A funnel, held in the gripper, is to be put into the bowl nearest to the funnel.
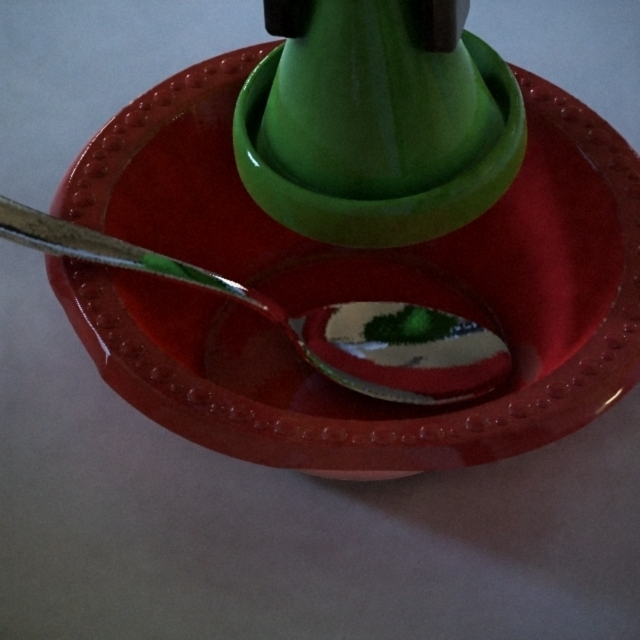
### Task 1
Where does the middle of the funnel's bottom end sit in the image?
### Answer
(380, 143)
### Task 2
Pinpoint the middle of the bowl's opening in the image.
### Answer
(364, 223)
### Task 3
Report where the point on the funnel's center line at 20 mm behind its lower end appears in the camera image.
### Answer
(374, 83)
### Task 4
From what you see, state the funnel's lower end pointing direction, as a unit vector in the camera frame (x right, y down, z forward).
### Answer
[0.09, 0.64, 0.76]
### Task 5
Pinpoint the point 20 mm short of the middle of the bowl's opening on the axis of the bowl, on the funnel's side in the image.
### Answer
(368, 159)
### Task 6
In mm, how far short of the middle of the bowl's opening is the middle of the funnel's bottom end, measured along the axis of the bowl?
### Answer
6.0 mm
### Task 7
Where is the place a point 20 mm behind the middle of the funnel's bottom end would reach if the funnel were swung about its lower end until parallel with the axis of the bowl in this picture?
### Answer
(384, 78)
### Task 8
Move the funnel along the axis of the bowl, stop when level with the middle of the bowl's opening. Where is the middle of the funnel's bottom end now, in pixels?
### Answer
(379, 162)
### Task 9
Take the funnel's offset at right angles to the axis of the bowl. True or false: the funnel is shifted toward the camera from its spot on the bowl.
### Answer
False
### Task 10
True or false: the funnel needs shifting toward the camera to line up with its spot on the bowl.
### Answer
True
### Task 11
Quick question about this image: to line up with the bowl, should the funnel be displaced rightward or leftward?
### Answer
It should be displaced leftward.
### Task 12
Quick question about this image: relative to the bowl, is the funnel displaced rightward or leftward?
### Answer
It's displaced rightward.
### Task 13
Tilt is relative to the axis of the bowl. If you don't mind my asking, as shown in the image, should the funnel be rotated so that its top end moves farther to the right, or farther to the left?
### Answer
Its top end should move 7° farther to the right.
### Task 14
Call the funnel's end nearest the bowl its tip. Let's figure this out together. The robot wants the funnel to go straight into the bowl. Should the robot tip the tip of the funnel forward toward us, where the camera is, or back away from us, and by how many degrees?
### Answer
Forward toward us, 5 degrees.
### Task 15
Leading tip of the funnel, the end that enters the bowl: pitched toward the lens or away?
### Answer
Away
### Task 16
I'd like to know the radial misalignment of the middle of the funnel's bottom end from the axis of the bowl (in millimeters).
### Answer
22.1
